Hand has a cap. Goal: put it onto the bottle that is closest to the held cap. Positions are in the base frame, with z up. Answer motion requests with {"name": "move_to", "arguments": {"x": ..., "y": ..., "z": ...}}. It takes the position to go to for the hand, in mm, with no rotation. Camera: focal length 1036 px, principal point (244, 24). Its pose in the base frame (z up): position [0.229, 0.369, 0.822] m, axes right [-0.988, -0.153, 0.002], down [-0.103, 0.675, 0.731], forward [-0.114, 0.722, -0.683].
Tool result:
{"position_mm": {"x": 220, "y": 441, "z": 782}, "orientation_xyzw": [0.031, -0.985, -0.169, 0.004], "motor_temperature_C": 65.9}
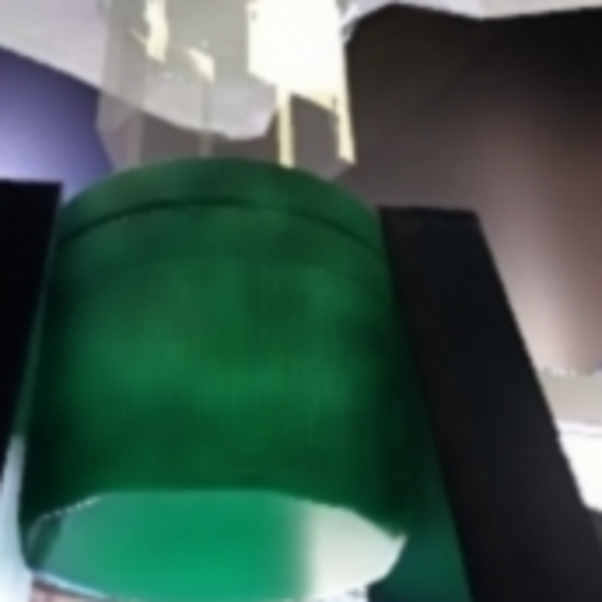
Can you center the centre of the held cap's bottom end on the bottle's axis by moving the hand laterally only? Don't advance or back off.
{"name": "move_to", "arguments": {"x": 219, "y": 440, "z": 782}}

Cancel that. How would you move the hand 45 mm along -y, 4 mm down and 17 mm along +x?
{"name": "move_to", "arguments": {"x": 237, "y": 396, "z": 778}}
